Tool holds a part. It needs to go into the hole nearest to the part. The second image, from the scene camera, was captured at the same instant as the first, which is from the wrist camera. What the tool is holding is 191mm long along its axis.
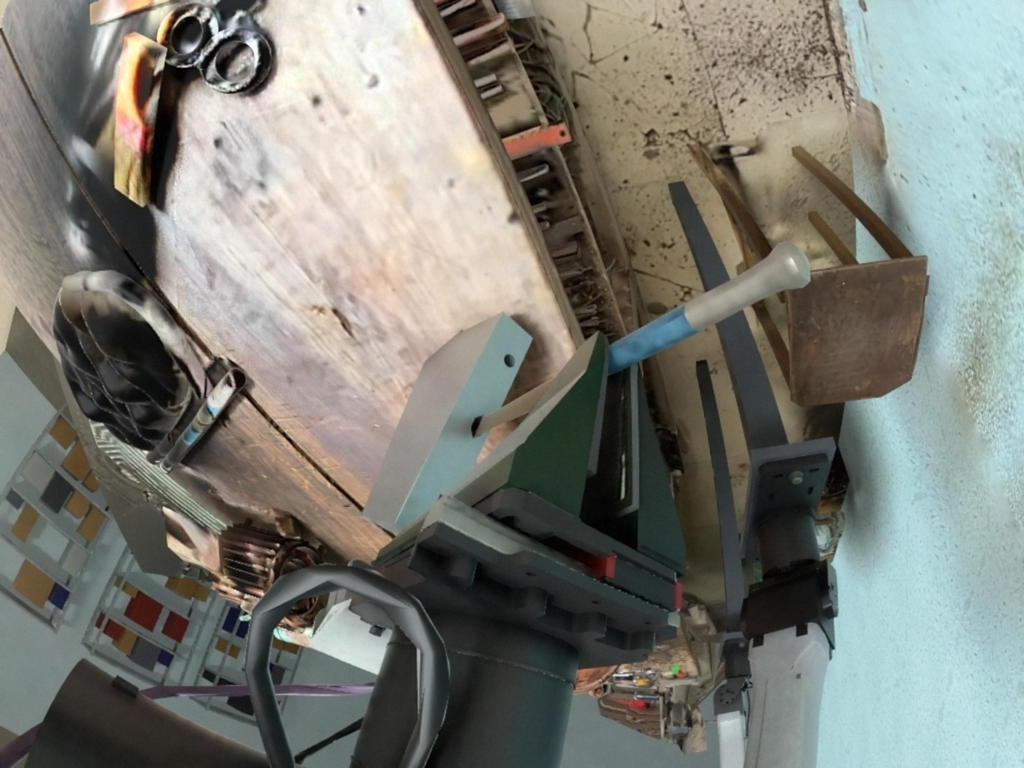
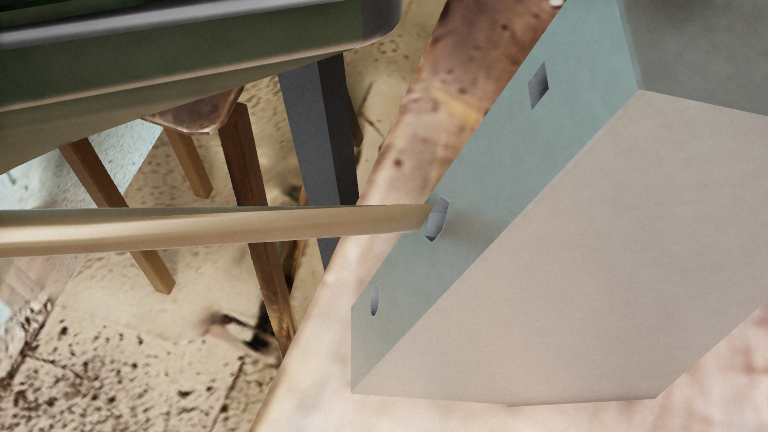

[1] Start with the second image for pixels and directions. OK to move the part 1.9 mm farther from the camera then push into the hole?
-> Not yet. Swing the part's tail end 9.5° up in the image and 3.0° farther from the camera, pivoting on its leading end. Then make that move, and push it straight in.
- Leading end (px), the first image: (478, 427)
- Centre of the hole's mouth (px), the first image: (478, 426)
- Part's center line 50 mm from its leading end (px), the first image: (525, 403)
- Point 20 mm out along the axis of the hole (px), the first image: (498, 422)
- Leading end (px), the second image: (425, 218)
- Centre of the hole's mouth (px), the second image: (436, 219)
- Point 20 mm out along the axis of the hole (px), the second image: (350, 207)
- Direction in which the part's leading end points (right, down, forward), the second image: [0.95, -0.03, 0.31]
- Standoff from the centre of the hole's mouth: 3.2 mm
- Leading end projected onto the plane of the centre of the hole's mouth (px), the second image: (439, 220)
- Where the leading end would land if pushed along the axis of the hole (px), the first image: (475, 427)
